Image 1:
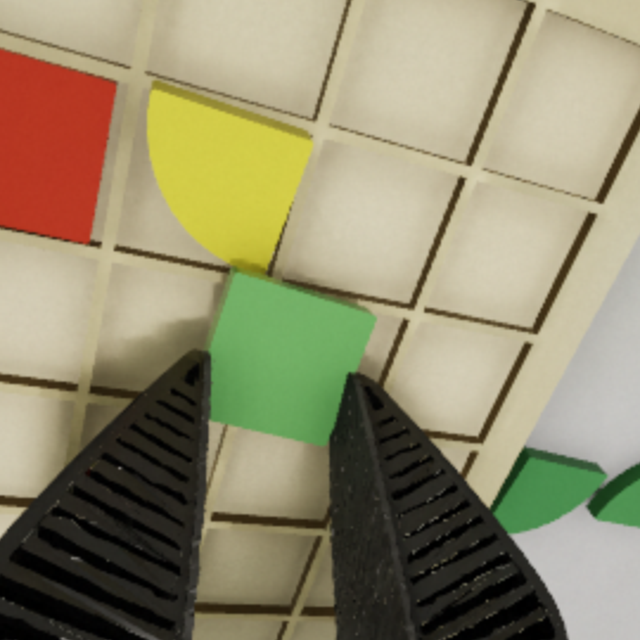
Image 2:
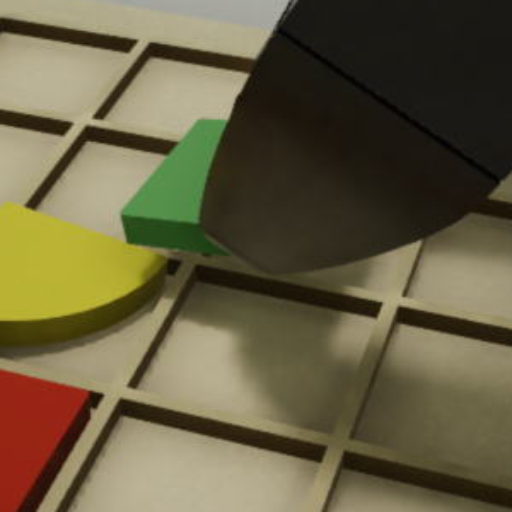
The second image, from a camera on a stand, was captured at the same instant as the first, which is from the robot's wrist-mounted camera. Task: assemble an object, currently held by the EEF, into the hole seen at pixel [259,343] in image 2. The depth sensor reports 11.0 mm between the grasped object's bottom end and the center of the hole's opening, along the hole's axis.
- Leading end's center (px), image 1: x=278, y=355
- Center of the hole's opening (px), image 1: x=176, y=343
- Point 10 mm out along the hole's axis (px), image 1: x=178, y=370
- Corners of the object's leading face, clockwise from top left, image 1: x=231, y=264, x=369, y=308, x=319, y=435, x=184, y=403
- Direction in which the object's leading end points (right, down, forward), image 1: [-0.26, -0.34, 0.90]
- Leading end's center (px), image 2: x=249, y=201
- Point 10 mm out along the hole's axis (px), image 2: x=260, y=285
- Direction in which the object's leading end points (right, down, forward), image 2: [0.17, 0.82, 0.55]
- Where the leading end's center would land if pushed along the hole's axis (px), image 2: x=248, y=263
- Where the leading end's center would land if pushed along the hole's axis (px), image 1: x=269, y=327
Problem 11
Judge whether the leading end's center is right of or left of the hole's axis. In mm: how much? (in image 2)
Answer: Left, 1.8 mm
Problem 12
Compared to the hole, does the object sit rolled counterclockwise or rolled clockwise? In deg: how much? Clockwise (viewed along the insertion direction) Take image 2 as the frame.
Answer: Clockwise, 5.9 degrees
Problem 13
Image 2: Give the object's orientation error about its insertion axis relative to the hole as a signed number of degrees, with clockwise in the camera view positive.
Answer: 5.9°
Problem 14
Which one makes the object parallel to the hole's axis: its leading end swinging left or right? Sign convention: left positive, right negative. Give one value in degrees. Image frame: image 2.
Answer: 9.7
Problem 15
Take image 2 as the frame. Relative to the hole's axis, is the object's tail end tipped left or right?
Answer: Left
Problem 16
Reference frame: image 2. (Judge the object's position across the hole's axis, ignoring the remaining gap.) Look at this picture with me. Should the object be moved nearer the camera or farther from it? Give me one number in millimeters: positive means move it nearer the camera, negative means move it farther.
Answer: +17.8 mm
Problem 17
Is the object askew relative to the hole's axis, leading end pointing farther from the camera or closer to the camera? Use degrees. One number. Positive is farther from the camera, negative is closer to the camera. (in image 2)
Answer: -2.6
